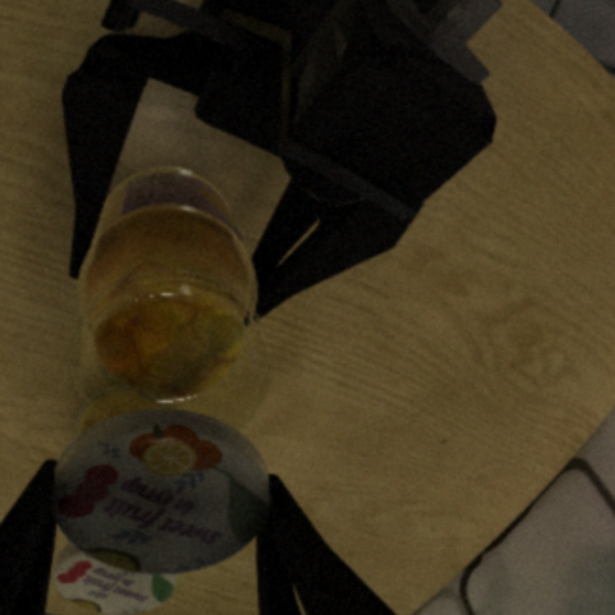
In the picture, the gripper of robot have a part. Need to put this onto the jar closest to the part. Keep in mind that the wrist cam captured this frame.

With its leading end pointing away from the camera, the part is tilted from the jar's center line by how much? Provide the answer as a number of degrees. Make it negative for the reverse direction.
-1
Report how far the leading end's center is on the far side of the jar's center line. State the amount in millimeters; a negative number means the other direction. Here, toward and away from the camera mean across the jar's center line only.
27
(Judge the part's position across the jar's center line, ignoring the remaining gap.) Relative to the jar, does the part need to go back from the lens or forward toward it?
Forward toward the lens, 27 mm.
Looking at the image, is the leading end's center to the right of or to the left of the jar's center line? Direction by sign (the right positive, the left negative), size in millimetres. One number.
-3
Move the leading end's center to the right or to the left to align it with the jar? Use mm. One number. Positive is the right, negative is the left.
3
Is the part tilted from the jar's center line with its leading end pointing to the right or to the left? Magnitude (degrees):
0°
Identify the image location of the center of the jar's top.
(170, 382)
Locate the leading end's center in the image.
(160, 492)
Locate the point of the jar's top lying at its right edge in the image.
(271, 381)
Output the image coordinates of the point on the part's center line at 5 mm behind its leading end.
(160, 505)
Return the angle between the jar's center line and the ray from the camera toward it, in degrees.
35
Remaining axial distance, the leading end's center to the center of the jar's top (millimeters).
14 mm
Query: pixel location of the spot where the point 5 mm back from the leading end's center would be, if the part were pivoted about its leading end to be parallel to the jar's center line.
(160, 505)
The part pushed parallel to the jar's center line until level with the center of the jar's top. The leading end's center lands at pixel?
(160, 457)
